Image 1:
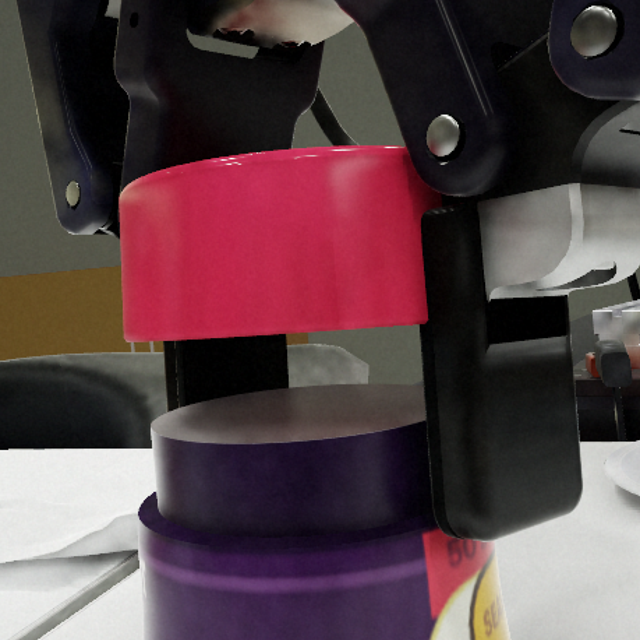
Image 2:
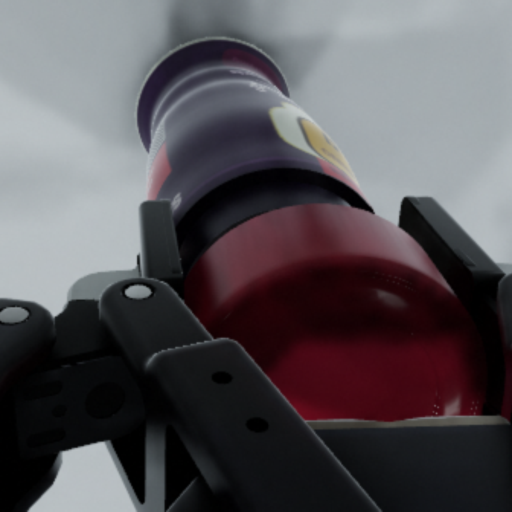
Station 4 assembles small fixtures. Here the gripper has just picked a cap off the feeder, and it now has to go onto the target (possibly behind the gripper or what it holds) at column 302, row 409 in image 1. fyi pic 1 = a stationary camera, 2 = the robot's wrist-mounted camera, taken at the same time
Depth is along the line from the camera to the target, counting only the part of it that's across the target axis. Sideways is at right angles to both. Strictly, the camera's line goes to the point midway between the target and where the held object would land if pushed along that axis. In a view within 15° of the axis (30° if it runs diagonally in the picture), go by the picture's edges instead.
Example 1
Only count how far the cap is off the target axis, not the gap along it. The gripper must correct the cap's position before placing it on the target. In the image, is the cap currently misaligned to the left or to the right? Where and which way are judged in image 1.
To the right
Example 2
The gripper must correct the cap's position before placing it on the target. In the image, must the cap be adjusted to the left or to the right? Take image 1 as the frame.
To the left
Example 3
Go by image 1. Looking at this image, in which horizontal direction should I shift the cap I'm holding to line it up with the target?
To the left.
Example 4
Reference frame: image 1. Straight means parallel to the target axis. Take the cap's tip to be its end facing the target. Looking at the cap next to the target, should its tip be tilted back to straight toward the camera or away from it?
Its tip should be tilted back away from the camera.
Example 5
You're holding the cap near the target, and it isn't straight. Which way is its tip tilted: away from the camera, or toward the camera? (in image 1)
toward
